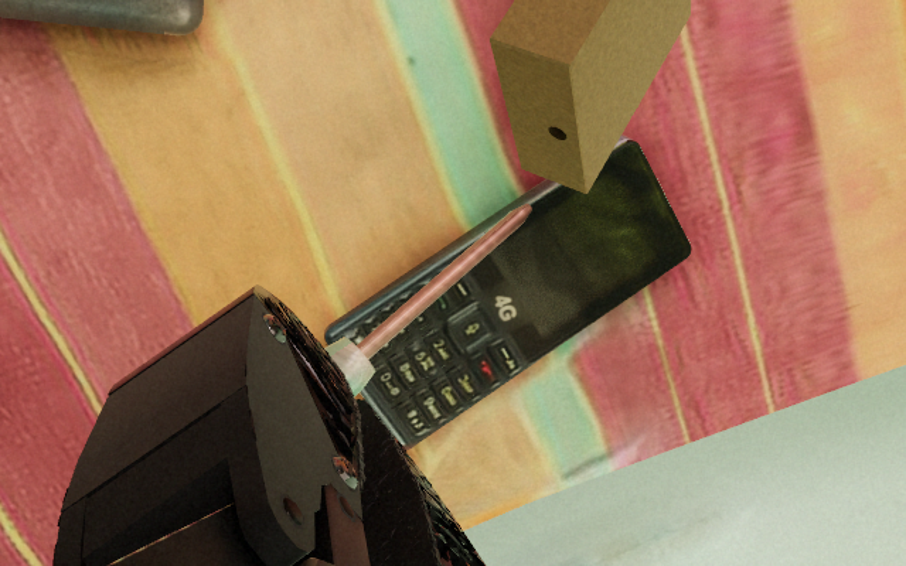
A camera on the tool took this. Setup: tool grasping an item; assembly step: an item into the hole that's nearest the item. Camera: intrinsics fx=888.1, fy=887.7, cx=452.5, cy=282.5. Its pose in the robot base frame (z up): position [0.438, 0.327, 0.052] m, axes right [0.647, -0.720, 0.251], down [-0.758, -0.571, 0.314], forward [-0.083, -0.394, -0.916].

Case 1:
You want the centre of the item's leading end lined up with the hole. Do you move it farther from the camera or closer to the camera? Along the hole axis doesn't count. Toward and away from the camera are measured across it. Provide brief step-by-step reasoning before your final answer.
Leading end at (529, 206), hole at (557, 133)
Gap along the axis ≈ 20.5 mm
Pushed straight in, it lands at (570, 137)
Its miss has a component of 3.3 px closer to the camera
Scale that way ≈ 2.02 px/mm
Offset = 3.3 / 2.02 = 1.6 mm
Final answer: Farther

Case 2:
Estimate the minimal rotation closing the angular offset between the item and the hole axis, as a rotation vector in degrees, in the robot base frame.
[6, 6, 14]

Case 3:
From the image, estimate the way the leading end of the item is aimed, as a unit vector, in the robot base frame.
[0.92, -0.27, -0.27]

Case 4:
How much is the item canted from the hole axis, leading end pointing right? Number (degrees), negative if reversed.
+17

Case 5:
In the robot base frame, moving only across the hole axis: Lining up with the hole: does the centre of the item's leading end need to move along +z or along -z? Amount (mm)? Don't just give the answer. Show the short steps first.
Move right ≈ -3.1 mm, along [0.17, -0.90, 0.40]
Move farther from the camera ≈ 1.7 mm, along [-0.35, -0.43, -0.83]
z: -3.1 × 0.4 + 1.7 × -0.83 = -2.7 mm
Final answer: 2.7 mm -z
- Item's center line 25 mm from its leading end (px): (450, 275)
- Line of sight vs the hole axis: 62°
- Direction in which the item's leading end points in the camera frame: [0.72, -0.63, 0.28]
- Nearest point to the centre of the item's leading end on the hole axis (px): (516, 202)
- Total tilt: 17°
